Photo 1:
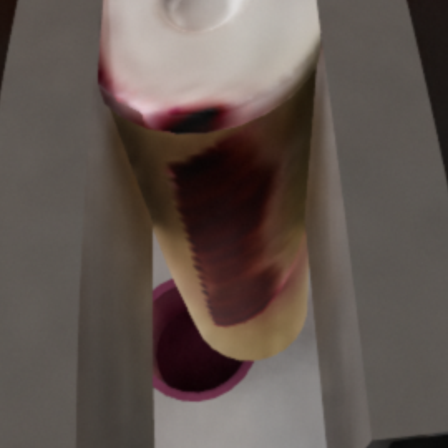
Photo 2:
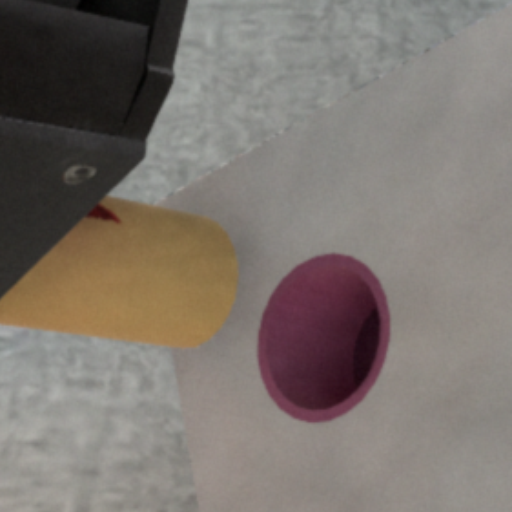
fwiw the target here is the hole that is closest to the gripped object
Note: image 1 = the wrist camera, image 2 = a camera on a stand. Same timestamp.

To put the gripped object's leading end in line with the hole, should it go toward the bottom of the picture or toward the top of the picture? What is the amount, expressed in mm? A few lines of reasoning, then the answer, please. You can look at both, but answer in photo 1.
Leading end at (249,306), hole at (194,336)
Gap along the axis ≈ 16.0 mm
Pushed straight in, it lands at (253,326)
Its miss has a component of 10.9 px toward the top of the picture
Scale that way ≈ 5.72 px/mm
Offset = 10.9 / 5.72 = 1.9 mm
Answer: Down, 1.9 mm

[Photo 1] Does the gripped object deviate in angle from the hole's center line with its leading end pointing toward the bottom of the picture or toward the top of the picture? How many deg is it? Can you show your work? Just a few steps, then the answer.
Leading end at (249,306)
50 mm back along its center line: (222,146)
If it were straight, that would be at (226,178)
The difference has a component of 32.4 px toward the top of the picture
At about 10.35 px/mm, that's 32.4 / 10.35 = 3.1 mm
Its rear end leans asin(3.1 / 50) = 4° that way, so its leading end points toward the bottom of the picture
Answer: Down, 4°

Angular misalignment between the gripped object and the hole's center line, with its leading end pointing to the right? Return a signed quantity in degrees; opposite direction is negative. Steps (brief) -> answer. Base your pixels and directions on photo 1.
Leading end at (249,306)
50 mm back along its center line: (222,146)
If it were straight, that would be at (226,178)
The difference has a component of 5.5 px to the left
At about 11.26 px/mm, that's 5.5 / 11.26 = 0.5 mm
Its rear end leans asin(0.5 / 50) = 1° that way, so its leading end points to the right
Answer: 1
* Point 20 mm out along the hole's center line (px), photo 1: (179,311)
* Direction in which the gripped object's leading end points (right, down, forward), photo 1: [0.01, 0.51, 0.86]
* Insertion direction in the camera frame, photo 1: [0.00, 0.45, 0.89]
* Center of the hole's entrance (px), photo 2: (322,337)
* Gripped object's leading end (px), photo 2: (191,281)
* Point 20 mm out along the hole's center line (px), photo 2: (218,312)
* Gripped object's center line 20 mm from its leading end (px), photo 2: (74,262)
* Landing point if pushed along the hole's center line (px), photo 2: (273,301)

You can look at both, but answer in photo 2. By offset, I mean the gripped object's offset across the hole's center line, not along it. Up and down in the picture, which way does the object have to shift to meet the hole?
Down

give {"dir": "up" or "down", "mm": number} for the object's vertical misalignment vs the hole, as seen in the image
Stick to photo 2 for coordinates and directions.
{"dir": "up", "mm": 3.0}
